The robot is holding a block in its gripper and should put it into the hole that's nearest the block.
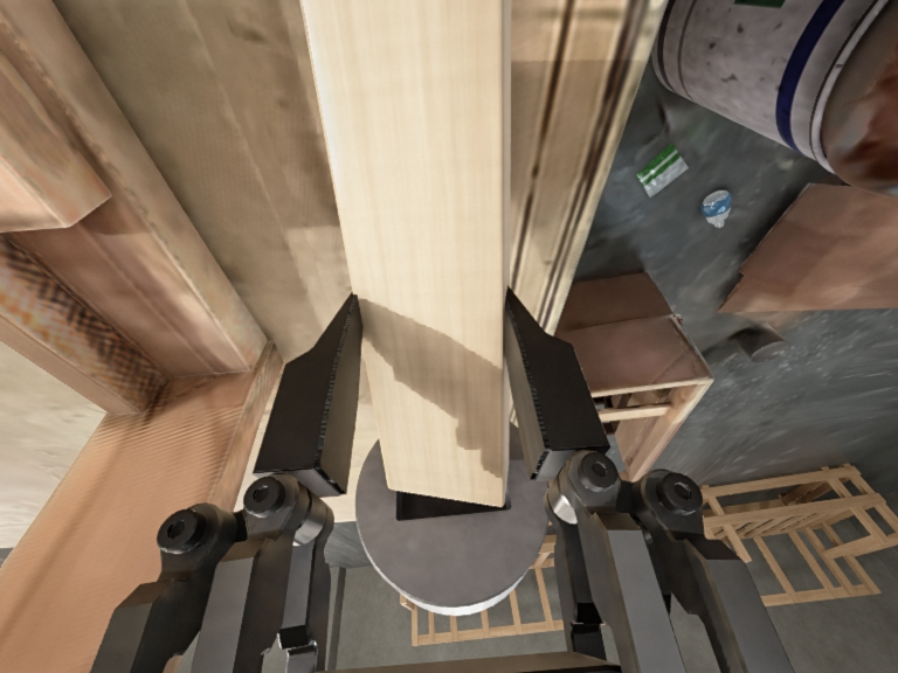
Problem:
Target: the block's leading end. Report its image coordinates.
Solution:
(450, 476)
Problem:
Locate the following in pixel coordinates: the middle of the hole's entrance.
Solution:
(451, 484)
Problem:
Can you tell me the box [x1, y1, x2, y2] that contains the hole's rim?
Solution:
[395, 451, 512, 521]
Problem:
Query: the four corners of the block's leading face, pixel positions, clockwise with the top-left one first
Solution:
(407, 450), (509, 463), (504, 508), (387, 490)
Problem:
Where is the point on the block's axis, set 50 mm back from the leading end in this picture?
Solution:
(441, 372)
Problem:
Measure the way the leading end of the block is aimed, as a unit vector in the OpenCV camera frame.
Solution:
[0.06, 0.92, 0.39]
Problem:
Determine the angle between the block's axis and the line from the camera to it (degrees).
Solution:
45 deg
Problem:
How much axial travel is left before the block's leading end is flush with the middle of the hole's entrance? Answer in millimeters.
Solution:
10 mm
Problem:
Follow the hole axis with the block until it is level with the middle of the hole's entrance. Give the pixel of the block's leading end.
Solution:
(451, 484)
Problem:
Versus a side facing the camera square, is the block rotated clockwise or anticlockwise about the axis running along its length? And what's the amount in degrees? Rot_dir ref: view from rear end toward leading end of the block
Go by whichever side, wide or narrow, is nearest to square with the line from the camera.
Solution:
clockwise, 17 deg
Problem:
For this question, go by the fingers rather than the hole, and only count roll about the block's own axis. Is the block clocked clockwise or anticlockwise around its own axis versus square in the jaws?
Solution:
clockwise
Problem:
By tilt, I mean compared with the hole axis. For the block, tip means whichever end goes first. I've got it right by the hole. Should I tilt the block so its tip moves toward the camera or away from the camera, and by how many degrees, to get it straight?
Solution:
Tip away from the camera, 24°
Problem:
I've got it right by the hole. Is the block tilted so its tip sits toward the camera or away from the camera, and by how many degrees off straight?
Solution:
Tip toward the camera, 24°
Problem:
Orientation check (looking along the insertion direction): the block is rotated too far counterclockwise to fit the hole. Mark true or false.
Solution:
False
